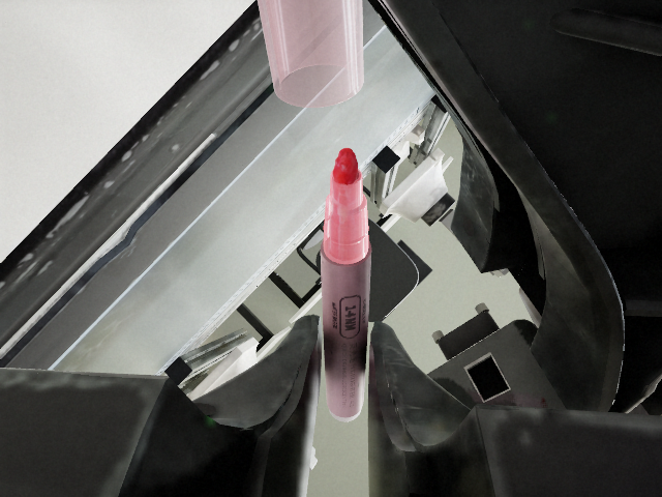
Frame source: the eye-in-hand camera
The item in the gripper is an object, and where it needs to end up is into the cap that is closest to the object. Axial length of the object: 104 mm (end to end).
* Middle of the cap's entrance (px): x=318, y=83
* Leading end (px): x=347, y=149
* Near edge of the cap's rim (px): x=319, y=104
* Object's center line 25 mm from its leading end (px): x=346, y=244
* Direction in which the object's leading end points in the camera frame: [-0.02, -0.68, -0.74]
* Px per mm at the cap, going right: 7.1
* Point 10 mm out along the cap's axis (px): x=324, y=143
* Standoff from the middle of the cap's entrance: 1.86 cm
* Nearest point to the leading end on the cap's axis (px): x=329, y=186
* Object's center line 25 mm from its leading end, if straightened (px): x=353, y=244
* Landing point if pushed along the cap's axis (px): x=340, y=48
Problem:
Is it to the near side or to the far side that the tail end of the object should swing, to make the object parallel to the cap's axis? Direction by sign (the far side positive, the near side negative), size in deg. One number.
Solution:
-1
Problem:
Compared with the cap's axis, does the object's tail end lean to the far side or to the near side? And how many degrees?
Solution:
1° to the far side
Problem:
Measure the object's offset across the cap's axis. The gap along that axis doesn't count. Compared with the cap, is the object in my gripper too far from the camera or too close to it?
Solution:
It's too far from the camera.
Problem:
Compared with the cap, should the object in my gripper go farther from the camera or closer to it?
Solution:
It should go closer to the camera.
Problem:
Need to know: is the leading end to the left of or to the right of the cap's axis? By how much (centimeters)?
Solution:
0.36 cm right
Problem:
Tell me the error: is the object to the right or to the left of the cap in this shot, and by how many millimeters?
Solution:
To the right, 3.6 millimeters
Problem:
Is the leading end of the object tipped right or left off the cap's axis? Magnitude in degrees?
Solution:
3° right
